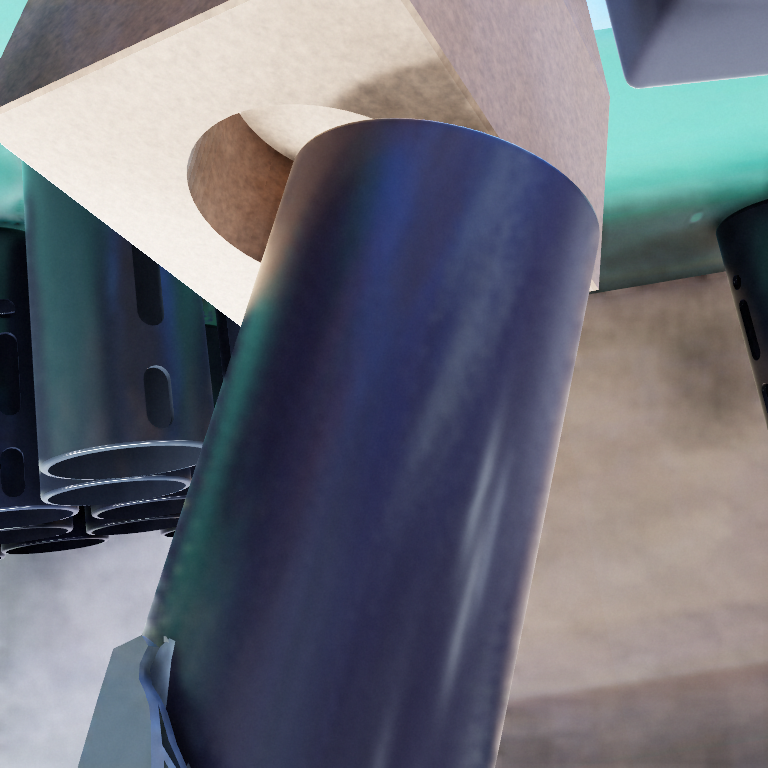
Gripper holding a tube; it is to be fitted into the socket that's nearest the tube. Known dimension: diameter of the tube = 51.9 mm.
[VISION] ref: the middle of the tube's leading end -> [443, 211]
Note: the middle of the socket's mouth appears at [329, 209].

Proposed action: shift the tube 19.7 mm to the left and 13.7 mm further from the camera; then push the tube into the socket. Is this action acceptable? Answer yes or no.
No. Swing the tube's rear end 4° to the right and 9° nearer to the camera, pivoting on its leading end. Then make that move, and slide it straight in.
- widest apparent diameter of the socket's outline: 291 px
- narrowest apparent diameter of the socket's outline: 173 px
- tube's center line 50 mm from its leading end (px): [368, 499]
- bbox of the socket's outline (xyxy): [186, 104, 471, 288]
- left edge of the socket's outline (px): [187, 181]
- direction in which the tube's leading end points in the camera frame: [0.24, -0.93, 0.28]
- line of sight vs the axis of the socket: 54°
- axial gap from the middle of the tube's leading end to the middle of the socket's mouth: 5.7 mm
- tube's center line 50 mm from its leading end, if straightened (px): [398, 493]
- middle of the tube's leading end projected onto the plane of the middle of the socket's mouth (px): [447, 184]
